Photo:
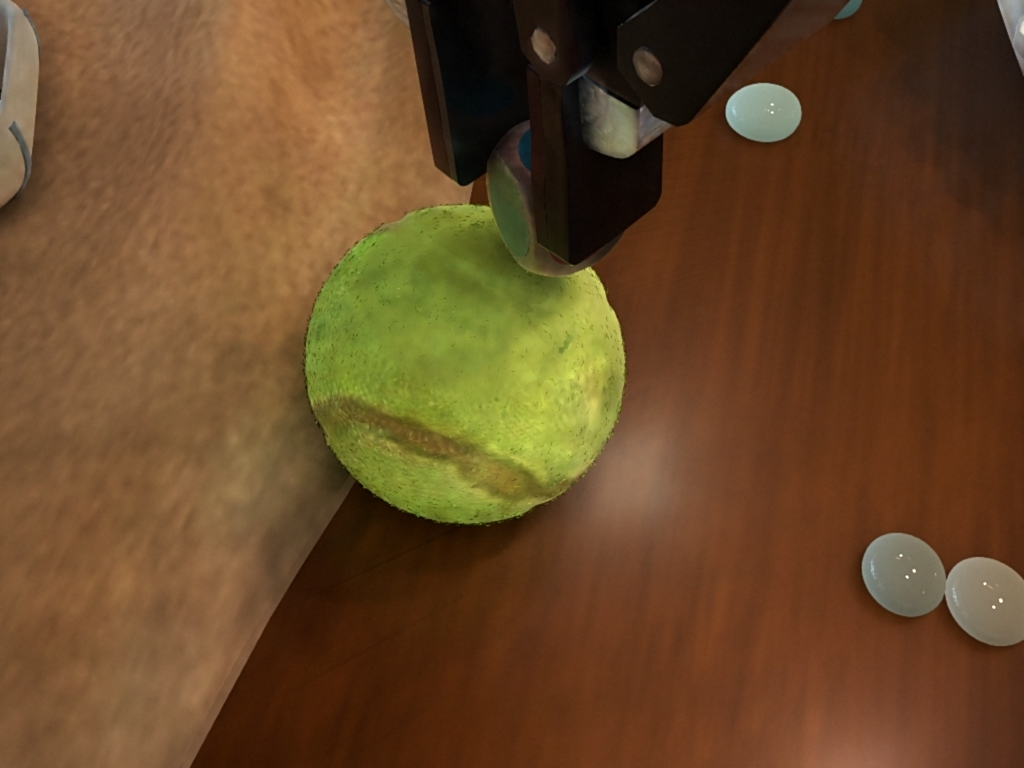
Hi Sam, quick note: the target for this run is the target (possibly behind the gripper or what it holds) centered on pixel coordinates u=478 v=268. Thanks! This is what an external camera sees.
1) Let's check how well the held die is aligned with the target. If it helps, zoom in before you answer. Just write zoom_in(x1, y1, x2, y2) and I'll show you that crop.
zoom_in(400, 50, 770, 420)
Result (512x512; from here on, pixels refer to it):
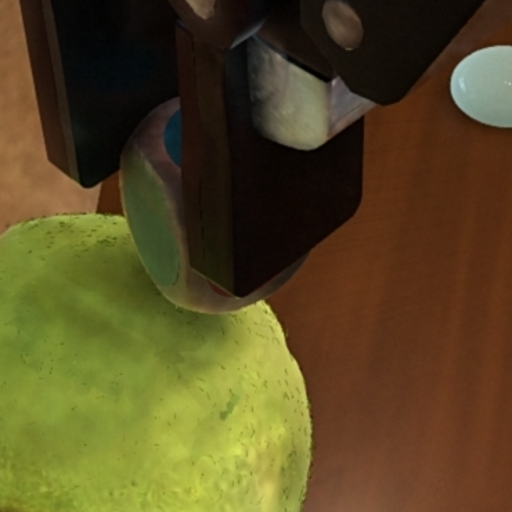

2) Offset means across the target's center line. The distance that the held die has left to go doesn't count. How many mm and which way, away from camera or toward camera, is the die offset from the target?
6 mm away from the camera.

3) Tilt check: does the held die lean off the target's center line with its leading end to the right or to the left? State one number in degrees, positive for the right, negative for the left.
11

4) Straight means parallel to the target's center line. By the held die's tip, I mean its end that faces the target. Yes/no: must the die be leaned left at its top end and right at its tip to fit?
no

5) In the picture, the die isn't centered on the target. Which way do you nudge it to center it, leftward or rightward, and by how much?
Leftward, 12 mm

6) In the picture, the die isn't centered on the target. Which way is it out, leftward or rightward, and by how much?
Rightward, 12 mm

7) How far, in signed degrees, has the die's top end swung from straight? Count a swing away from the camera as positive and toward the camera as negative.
+5°

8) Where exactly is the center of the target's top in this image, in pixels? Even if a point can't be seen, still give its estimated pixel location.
[108, 302]

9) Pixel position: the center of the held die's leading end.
[214, 258]

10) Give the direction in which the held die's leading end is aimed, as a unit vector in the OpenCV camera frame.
[0.05, 0.62, 0.78]

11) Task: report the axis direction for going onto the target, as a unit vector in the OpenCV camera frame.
[-0.12, 0.53, 0.84]

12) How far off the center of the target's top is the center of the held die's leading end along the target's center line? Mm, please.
6 mm

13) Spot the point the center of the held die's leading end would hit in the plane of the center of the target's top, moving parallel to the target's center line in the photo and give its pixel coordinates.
[207, 285]

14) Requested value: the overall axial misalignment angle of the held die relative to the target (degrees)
12°
